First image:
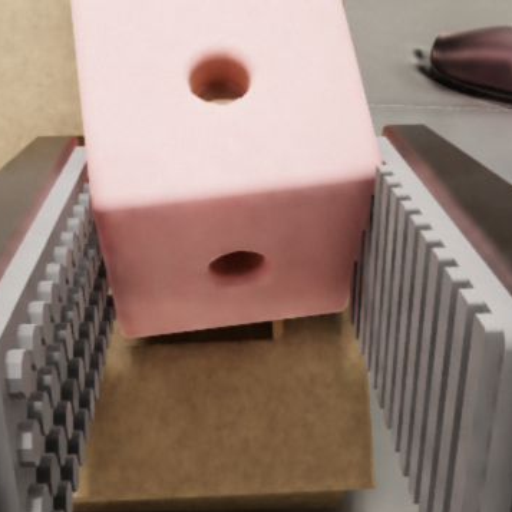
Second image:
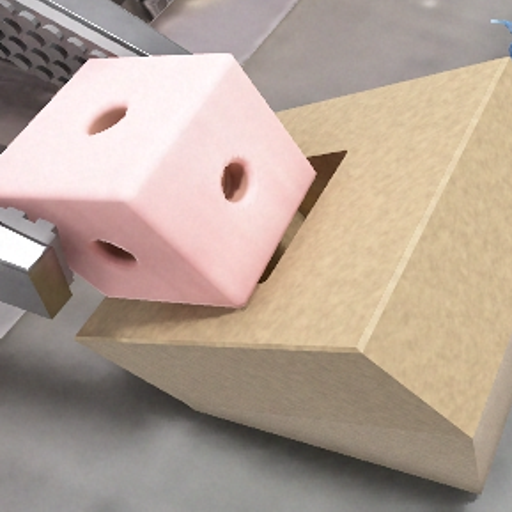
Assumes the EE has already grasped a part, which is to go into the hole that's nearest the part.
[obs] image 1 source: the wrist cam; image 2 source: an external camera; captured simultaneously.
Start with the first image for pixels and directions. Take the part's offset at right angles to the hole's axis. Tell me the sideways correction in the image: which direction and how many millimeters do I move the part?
Left, 7.0 mm

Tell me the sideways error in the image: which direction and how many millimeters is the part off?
Right, 7.0 mm

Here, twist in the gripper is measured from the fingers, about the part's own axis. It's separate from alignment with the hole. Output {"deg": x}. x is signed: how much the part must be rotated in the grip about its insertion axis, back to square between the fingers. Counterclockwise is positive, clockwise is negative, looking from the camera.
{"deg": -7}

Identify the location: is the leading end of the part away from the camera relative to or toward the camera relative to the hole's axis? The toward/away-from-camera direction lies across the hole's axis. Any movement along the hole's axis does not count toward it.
toward

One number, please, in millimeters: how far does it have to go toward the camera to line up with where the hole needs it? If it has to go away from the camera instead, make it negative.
-0.9 mm

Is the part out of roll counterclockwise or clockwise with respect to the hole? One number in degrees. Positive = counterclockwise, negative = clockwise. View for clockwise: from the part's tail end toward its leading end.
5

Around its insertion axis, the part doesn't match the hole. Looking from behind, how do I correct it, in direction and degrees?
Clockwise by 5°

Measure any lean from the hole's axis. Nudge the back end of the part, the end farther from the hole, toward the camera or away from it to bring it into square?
Toward the camera

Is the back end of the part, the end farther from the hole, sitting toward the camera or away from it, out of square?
Away from it

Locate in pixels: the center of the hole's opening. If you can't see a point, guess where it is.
[169, 236]

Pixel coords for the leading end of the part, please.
[219, 231]

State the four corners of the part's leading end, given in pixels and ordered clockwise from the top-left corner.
[101, 154], [308, 130], [348, 313], [122, 342]

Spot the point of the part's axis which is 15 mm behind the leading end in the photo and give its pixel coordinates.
[219, 161]

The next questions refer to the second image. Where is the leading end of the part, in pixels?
[217, 233]

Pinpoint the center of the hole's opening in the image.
[258, 217]

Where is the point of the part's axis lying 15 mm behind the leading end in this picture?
[164, 180]

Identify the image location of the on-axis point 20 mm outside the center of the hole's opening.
[173, 146]

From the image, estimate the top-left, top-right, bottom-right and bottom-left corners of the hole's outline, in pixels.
[252, 166], [349, 149], [265, 283], [165, 287]

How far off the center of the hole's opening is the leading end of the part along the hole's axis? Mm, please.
4.3 mm

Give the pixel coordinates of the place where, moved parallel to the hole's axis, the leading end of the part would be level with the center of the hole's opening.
[235, 247]

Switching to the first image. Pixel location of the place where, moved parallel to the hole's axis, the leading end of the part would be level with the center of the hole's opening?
[219, 240]

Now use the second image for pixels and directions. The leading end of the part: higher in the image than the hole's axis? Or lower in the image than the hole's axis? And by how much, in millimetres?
6.7 mm lower

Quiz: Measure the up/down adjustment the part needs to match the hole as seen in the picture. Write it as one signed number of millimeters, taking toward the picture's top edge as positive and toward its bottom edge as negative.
+6.7 mm

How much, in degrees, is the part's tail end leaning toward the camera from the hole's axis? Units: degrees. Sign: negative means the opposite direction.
15

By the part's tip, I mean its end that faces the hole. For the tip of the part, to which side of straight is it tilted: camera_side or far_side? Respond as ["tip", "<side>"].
["tip", "far_side"]
